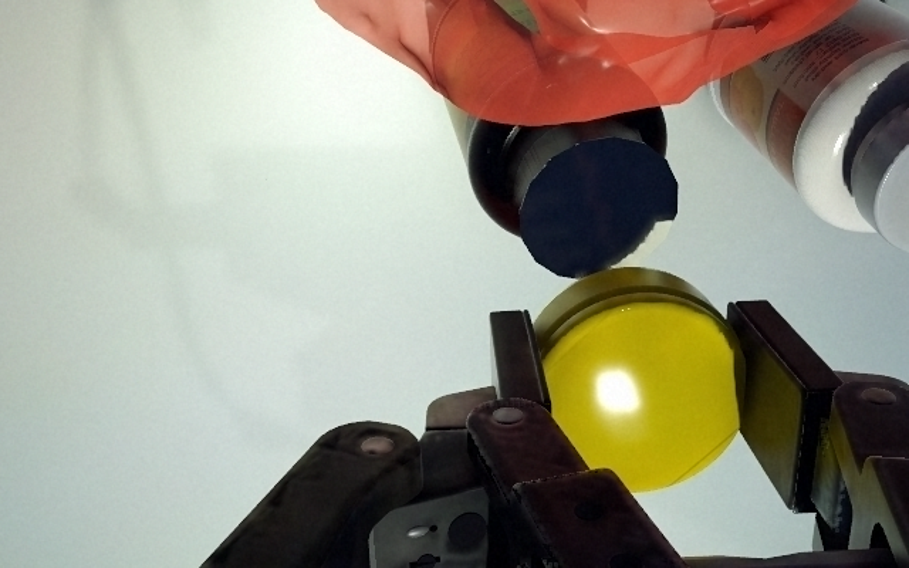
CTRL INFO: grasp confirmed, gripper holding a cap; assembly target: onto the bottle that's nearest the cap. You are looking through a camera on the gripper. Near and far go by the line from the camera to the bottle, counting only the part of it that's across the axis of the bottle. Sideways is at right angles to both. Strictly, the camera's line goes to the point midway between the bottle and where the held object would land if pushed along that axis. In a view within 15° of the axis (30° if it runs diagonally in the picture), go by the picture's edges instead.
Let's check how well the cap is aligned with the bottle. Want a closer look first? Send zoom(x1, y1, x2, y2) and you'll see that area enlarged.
zoom(380, 90, 830, 540)
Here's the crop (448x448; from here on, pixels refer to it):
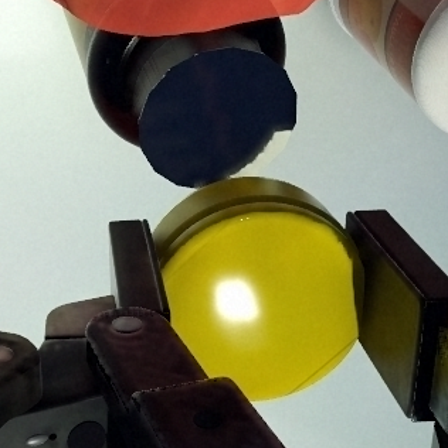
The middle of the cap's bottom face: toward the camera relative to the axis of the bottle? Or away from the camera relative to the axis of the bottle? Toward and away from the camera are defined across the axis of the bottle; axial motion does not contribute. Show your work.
Leading end at x=242, y=272, bottle at x=218, y=122
Gap along the axis ≈ 38.4 mm
Pushed straight on, it lands at x=192, y=166
Its miss has a component of 27.5 px away from the camera
Scale that way ≈ 3.66 px/mm
Offset = 27.5 / 3.66 = 7.5 mm
=> Away
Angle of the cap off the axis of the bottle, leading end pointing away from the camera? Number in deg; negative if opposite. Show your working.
If it were straight, the cap would be seen about 43° from end-on
It's seen about 30° from end-on
Its rear end leans 43 - 30 = 13° toward the camera, so its leading end points away from the camera
=> 13
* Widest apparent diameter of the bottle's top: 165 px
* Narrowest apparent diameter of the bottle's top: 133 px
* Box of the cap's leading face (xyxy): [139, 176, 345, 360]
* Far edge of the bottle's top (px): x=246, y=180
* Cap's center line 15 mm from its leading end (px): x=259, y=311
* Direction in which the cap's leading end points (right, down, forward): [-0.03, -0.38, 0.92]
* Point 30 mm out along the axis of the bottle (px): x=260, y=198
